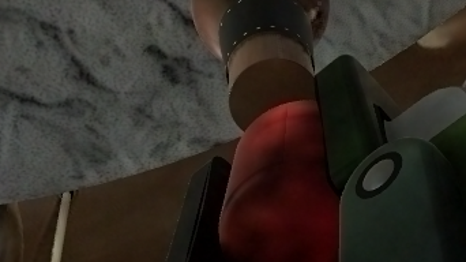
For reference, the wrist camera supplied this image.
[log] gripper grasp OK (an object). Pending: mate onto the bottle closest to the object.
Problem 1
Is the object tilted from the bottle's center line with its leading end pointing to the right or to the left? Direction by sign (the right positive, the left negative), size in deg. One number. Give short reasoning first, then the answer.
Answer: Leading end at (307, 166)
20 mm back along its center line: (311, 241)
If it were straight, that would be at (323, 240)
The difference has a component of 11.7 px to the left
At about 7.0 px/mm, that's 11.7 / 7.0 = 1.7 mm
Its tail end leans asin(1.7 / 20) = 5° that way, so its leading end points to the right
=> +5

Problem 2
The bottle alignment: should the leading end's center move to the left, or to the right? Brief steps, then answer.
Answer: Leading end at (307, 166), bottle at (274, 101)
Gap along the axis ≈ 33.9 mm
Pushed straight on, it lands at (291, 87)
Its miss has a component of 18.7 px to the right
Scale that way ≈ 4.39 px/mm
Offset = 18.7 / 4.39 = 4.3 mm
=> left

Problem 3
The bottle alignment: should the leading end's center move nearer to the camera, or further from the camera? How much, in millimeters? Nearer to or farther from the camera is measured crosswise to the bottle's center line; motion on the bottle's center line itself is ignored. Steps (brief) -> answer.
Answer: Leading end at (307, 166), bottle at (274, 101)
Gap along the axis ≈ 33.9 mm
Pushed straight on, it lands at (291, 87)
Its miss has a component of 11.6 px nearer to the camera
Scale that way ≈ 3.98 px/mm
Offset = 11.6 / 3.98 = 2.9 mm
=> 2.9 mm further

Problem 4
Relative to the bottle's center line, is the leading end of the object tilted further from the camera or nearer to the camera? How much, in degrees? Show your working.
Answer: Leading end at (307, 166)
20 mm back along its center line: (311, 241)
If it were straight, that would be at (323, 240)
The difference has a component of 0.1 px further from the camera
At about 5.63 px/mm, that's 0.1 / 5.63 = 0.0 mm
Its tail end leans asin(0.0 / 20) = 0° that way
=> 0°

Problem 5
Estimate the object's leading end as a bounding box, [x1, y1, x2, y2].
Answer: [234, 99, 381, 225]

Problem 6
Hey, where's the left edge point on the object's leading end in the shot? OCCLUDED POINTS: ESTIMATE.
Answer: (235, 175)

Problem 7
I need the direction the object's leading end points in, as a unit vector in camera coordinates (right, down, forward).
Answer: [-0.01, -0.41, 0.91]

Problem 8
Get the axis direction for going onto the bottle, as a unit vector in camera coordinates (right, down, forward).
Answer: [-0.10, -0.39, 0.91]

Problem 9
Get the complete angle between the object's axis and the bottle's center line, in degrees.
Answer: 5
